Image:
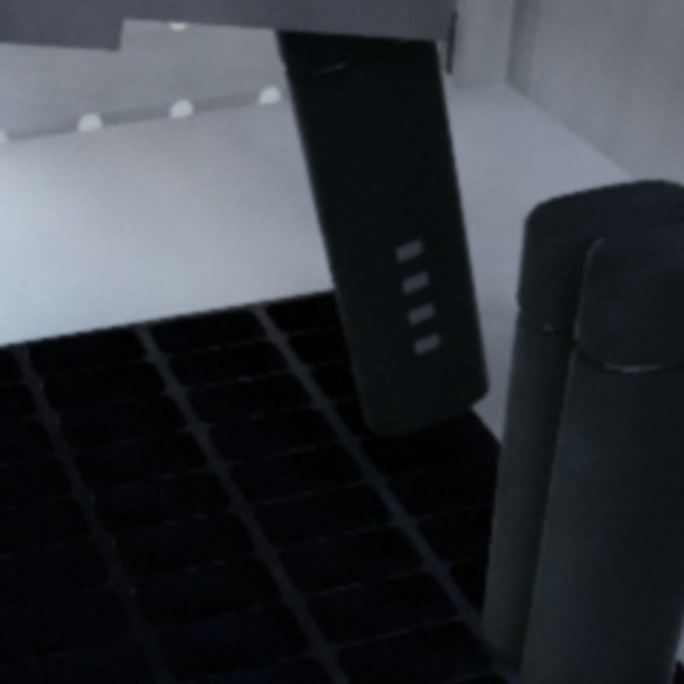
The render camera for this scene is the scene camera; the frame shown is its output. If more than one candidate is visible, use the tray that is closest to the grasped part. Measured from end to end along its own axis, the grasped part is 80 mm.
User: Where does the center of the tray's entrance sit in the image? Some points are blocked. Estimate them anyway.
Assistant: (411, 429)
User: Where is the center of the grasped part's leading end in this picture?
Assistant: (428, 407)
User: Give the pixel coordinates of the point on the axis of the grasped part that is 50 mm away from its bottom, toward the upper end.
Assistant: (378, 150)
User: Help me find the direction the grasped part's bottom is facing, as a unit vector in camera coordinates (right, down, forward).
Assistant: [0.21, 0.69, 0.69]
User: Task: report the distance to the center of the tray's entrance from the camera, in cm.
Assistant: 26.2 cm
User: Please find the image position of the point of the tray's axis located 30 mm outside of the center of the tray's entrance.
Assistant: (424, 271)
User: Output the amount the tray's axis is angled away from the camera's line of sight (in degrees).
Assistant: 56°
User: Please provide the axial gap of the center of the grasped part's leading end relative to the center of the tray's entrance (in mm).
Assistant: 3.5 mm
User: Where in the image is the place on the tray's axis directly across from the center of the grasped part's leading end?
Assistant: (413, 412)
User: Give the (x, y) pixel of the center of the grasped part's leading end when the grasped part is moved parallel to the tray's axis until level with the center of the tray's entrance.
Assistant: (426, 424)
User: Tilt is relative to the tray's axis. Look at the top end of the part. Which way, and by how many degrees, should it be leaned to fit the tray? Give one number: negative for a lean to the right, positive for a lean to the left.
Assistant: -12°
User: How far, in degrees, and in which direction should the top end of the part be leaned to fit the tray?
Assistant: 12° to the right
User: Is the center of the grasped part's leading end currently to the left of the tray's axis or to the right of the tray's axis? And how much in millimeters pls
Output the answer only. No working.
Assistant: right, 2.5 mm
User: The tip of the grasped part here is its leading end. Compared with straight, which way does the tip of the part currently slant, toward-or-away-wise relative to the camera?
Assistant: Away from the camera
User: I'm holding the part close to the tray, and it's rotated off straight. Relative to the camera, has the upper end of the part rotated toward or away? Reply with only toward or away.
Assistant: toward
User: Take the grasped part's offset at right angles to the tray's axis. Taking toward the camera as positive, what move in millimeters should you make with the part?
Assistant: 1.9 mm
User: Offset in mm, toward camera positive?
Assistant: -1.9 mm
